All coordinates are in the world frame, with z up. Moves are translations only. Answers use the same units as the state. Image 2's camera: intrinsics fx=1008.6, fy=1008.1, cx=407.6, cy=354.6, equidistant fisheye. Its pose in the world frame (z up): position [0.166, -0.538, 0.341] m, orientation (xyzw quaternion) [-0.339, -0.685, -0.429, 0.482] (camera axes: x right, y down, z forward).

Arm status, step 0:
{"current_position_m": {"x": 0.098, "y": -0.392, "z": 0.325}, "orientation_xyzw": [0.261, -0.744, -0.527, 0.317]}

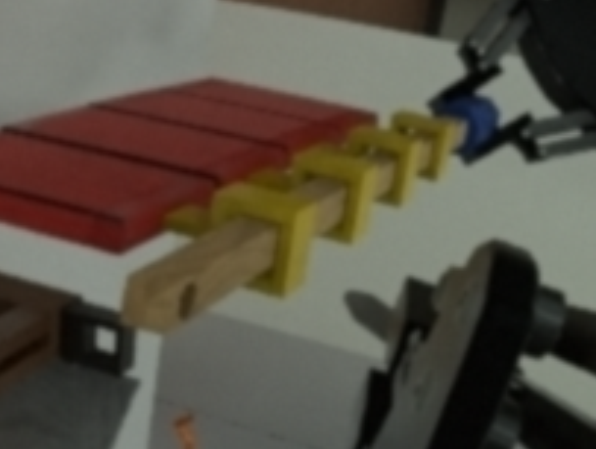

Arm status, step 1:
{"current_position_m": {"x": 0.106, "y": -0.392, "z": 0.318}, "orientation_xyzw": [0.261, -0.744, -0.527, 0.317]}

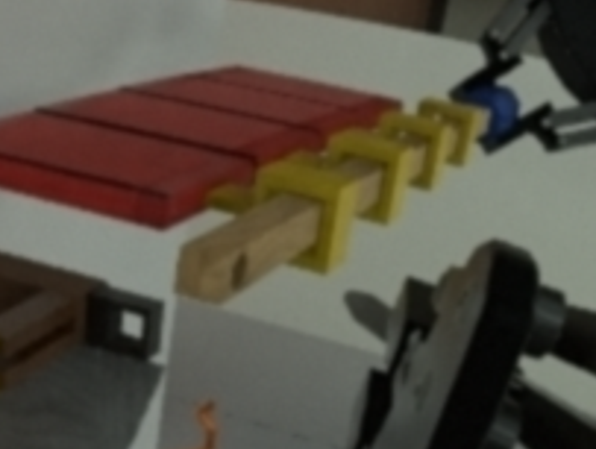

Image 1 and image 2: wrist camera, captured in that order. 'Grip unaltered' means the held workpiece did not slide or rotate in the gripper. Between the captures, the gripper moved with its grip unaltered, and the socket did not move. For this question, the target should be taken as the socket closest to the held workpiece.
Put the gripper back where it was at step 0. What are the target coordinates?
{"x": 0.098, "y": -0.392, "z": 0.325}
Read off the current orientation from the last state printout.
[0.261, -0.744, -0.527, 0.317]
